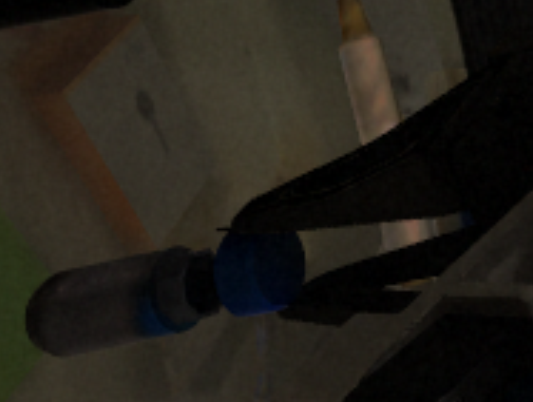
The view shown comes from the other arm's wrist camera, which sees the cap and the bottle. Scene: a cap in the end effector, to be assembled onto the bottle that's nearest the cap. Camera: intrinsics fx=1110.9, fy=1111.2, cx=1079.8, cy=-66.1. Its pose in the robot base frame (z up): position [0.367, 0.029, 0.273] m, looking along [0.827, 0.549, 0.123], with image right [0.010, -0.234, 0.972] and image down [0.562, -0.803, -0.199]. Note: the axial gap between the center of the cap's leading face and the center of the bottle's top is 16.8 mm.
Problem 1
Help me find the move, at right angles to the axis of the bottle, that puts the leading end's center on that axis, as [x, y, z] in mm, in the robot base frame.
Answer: [8.9, 3.1, 0.0]

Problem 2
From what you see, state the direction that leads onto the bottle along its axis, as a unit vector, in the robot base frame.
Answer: [0.00, 0.00, -1.00]

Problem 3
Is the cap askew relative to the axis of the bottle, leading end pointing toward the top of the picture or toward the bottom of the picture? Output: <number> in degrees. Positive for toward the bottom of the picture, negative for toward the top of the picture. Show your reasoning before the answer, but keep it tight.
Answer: Leading end at x=244, y=270
10 mm back along its center line: x=281, y=263
If it were straight, that would be at x=281, y=262
The difference has a component of 0.7 px toward the bottom of the picture
At about 3.5 px/mm, that's 0.7 / 3.5 = 0.2 mm
Its rear end leans asin(0.2 / 10) = 1° that way, so its leading end points toward the top of the picture
Answer: -1

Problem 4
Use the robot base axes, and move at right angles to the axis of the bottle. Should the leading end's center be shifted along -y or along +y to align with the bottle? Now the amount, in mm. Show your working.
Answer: Move toward the bottom of the picture ≈ 1.1 mm, along [0.44, -0.90, 0.00]
Move to the far side ≈ 9.3 mm, along [0.90, 0.44, 0.00]
y: 1.1 × -0.9 + 9.3 × 0.44 = 3.1 mm
Answer: 3.1 mm +y

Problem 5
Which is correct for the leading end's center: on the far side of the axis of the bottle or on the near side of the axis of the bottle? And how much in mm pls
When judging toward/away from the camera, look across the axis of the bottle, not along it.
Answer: 9.3 mm to the near side

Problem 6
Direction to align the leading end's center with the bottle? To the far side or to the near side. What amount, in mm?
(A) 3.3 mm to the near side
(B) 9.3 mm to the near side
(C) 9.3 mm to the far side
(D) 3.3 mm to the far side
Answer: C
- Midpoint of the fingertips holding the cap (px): x=265, y=260
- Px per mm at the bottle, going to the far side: 2.4
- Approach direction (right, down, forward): [-0.97, 0.20, -0.12]
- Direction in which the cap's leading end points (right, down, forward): [-0.98, 0.18, -0.12]
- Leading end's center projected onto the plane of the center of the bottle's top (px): x=182, y=284
